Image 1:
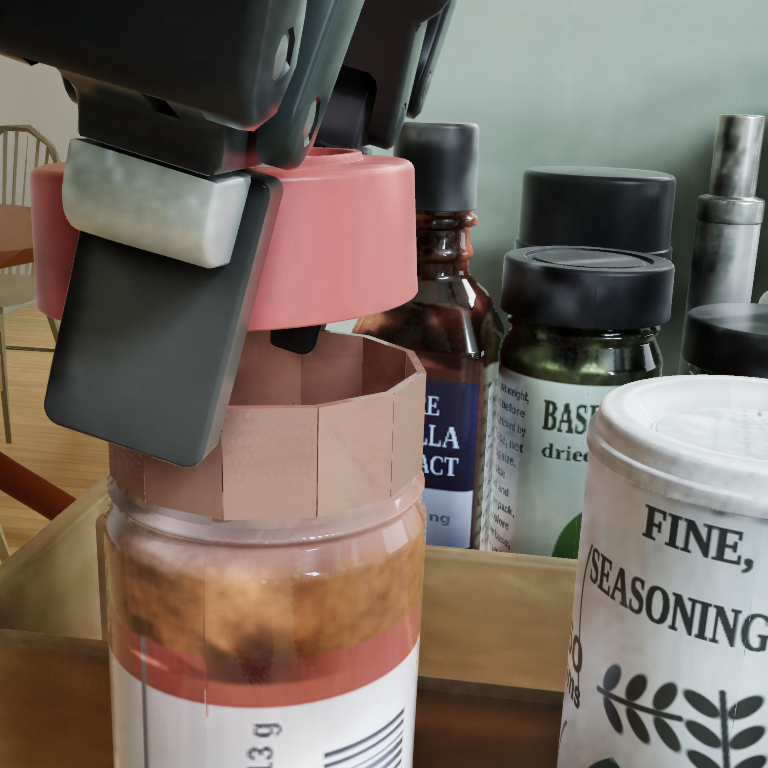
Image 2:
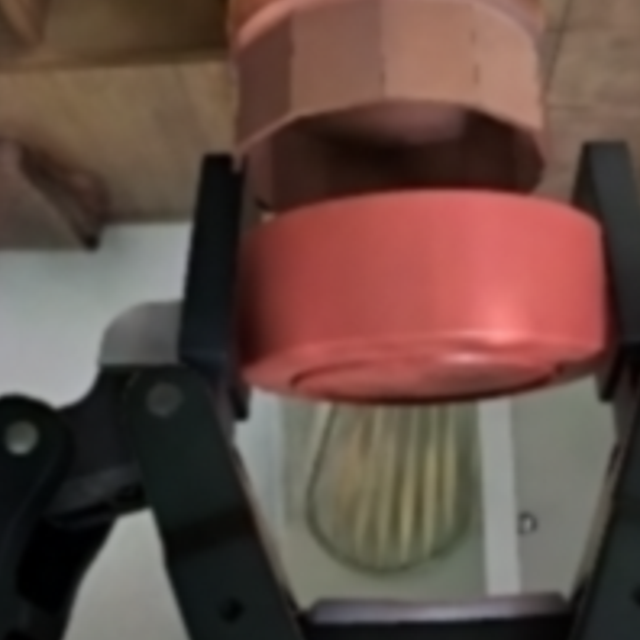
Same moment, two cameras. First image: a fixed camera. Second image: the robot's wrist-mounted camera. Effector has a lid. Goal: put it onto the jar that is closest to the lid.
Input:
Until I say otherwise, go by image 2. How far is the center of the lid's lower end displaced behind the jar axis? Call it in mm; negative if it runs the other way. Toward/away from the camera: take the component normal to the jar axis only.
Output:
5

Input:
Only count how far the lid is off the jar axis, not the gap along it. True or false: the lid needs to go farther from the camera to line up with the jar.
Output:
False

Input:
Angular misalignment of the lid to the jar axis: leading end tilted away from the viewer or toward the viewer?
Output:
toward

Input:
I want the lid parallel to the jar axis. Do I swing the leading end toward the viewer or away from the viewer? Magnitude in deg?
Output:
away, 2.3°

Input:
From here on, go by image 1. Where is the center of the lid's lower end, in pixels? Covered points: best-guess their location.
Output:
(231, 293)

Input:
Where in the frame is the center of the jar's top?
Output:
(267, 361)

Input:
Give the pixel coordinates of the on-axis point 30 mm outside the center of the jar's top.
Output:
(267, 167)

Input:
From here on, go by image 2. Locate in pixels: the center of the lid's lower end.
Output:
(419, 253)

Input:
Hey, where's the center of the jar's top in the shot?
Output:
(391, 174)

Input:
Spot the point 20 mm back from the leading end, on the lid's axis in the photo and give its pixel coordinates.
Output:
(425, 382)

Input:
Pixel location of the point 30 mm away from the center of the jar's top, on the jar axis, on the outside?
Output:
(399, 366)

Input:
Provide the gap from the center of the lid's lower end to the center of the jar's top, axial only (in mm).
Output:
11 mm

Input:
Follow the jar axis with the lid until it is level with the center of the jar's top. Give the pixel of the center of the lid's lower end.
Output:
(416, 185)

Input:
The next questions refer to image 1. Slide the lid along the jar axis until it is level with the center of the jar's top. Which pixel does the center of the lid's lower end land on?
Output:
(232, 365)

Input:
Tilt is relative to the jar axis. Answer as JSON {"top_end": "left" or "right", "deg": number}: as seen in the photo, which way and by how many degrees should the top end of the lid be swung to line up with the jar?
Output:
{"top_end": "right", "deg": 2.2}
